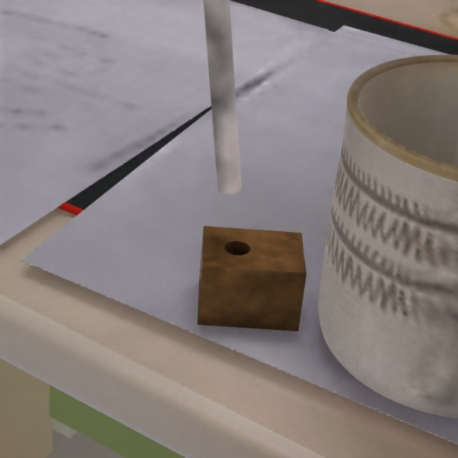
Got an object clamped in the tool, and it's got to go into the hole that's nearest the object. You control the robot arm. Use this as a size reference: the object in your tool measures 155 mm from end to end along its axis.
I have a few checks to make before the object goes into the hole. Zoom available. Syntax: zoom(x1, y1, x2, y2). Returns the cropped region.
zoom(180, 70, 370, 260)
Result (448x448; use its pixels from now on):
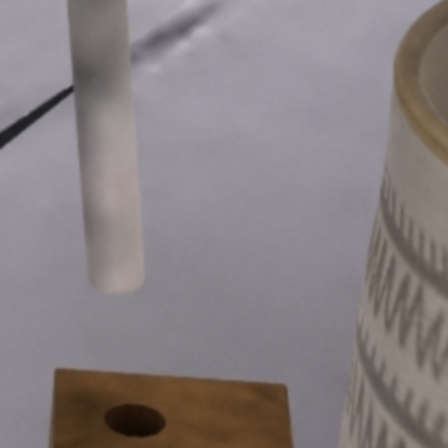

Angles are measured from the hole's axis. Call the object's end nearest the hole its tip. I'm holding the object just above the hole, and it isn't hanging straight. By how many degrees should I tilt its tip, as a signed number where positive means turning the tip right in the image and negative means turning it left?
-9°

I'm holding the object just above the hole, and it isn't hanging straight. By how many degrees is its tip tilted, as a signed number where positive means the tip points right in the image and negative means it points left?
9°

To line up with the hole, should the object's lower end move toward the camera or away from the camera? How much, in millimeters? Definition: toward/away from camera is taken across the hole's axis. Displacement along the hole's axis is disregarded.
toward, 8 mm

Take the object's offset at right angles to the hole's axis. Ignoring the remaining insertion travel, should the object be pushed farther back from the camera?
No.

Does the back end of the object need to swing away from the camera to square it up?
No

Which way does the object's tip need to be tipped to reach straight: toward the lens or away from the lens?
Away from the lens, by 2°.

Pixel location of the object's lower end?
[116, 285]

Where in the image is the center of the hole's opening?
[135, 420]

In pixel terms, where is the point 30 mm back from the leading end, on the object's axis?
[102, 81]

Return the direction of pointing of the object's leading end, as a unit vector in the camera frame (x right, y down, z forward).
[0.06, 0.88, 0.47]

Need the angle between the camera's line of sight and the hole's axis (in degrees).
58 degrees

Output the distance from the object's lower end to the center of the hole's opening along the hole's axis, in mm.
16 mm

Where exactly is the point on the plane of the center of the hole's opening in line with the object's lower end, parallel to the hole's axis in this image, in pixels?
[107, 388]

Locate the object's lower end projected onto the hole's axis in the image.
[145, 316]

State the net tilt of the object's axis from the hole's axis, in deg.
9 degrees
